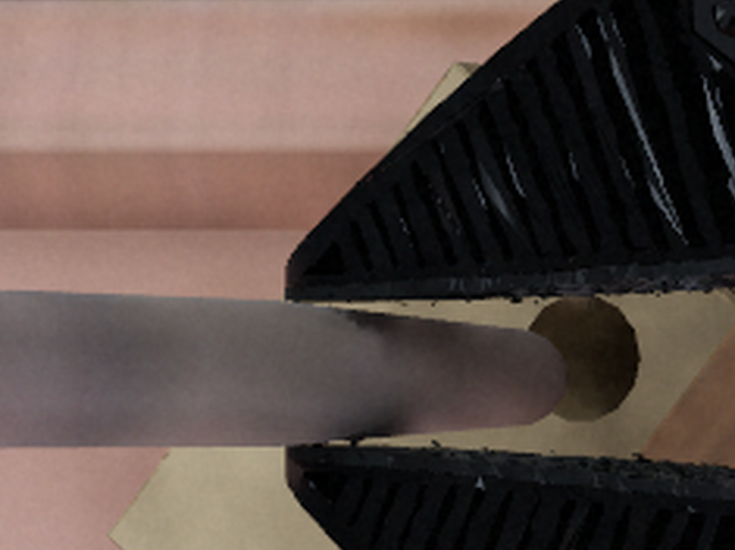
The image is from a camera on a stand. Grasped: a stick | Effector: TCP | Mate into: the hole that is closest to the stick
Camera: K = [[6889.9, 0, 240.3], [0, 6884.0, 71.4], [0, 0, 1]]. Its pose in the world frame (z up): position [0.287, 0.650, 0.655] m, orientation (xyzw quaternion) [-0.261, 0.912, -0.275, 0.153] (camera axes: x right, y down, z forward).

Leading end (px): [538, 377]
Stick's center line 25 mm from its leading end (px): [426, 376]
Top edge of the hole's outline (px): [582, 293]
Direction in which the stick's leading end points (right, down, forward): [0.43, 0.05, 0.90]
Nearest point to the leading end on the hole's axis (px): [521, 355]
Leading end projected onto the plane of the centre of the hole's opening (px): [596, 379]
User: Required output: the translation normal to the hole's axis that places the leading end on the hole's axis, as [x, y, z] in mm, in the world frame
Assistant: [2.3, -1.0, 0.7]
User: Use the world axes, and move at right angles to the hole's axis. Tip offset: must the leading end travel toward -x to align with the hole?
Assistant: No
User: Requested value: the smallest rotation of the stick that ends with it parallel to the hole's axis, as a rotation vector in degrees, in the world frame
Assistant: [0, 0, 0]
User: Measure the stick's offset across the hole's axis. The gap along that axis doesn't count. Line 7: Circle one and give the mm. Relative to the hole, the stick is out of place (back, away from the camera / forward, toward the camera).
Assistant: Forward, toward the camera, 1.7 mm
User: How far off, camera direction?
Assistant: 1.7 mm too close to the camera.
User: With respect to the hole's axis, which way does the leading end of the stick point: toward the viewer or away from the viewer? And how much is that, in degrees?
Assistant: 0 degrees
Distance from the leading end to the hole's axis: 2.6 mm
